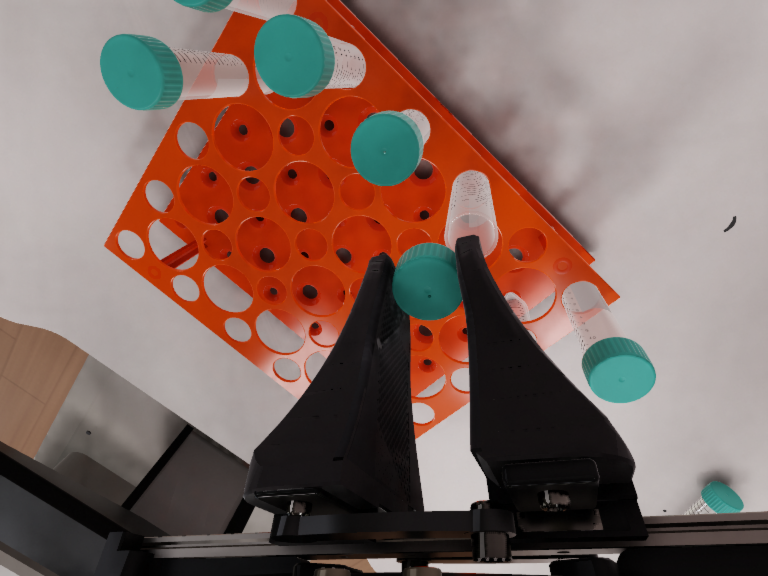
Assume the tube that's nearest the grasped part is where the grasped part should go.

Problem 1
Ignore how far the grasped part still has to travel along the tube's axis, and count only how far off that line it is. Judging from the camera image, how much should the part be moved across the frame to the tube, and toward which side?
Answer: 11.3 mm toward the right

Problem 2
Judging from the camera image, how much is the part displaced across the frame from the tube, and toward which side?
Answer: 11.3 mm toward the left

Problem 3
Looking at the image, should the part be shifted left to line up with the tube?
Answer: No

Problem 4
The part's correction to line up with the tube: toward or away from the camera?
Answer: Toward
